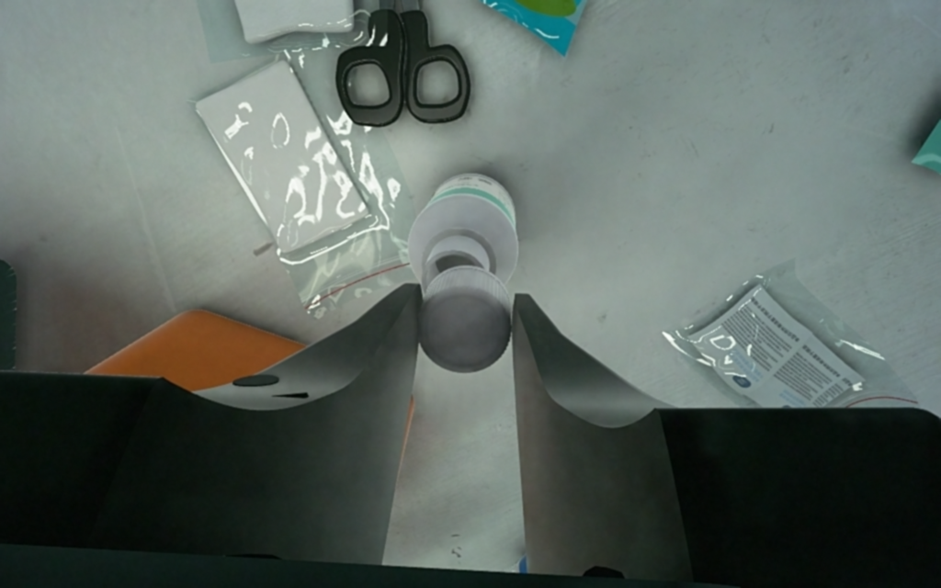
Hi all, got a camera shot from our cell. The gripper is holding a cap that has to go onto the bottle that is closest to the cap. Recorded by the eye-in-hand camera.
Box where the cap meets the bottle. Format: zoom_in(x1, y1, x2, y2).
zoom_in(390, 190, 590, 390)
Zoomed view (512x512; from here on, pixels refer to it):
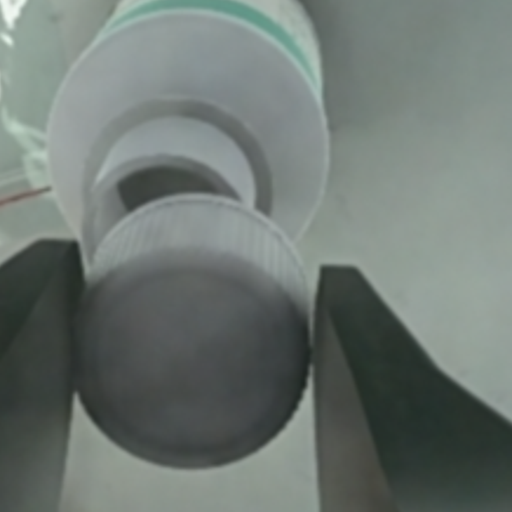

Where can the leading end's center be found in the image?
[197, 301]

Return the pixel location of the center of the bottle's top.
[165, 236]

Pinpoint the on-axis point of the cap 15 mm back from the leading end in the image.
[190, 346]

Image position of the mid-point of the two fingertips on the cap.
[192, 234]

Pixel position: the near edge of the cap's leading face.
[220, 195]

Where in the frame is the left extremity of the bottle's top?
[80, 217]

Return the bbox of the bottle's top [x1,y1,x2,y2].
[80, 153, 251, 315]

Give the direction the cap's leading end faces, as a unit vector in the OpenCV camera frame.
[0.04, -0.32, 0.95]

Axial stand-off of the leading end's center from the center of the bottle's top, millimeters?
12 mm

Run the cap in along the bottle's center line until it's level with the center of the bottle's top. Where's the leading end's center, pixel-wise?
[203, 265]

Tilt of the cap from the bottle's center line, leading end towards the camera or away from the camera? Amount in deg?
3 degrees away

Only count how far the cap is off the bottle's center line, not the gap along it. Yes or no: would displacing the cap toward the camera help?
Yes

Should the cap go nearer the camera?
Yes
